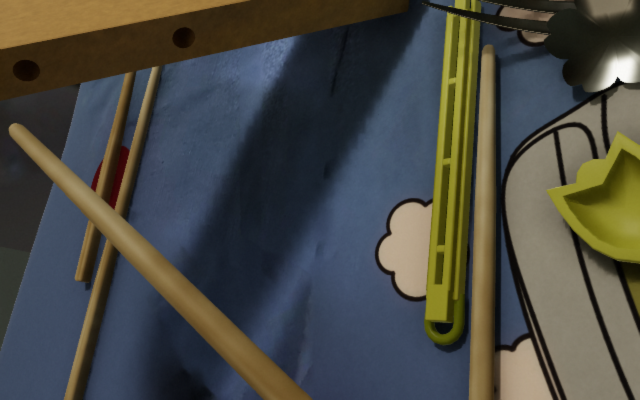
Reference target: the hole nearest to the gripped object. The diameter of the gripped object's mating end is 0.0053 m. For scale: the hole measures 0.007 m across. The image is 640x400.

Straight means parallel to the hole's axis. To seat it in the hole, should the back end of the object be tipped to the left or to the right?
left
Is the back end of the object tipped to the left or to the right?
right
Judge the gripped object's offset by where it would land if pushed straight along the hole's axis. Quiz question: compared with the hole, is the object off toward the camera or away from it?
Toward it
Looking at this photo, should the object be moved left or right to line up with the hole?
It should be moved right.
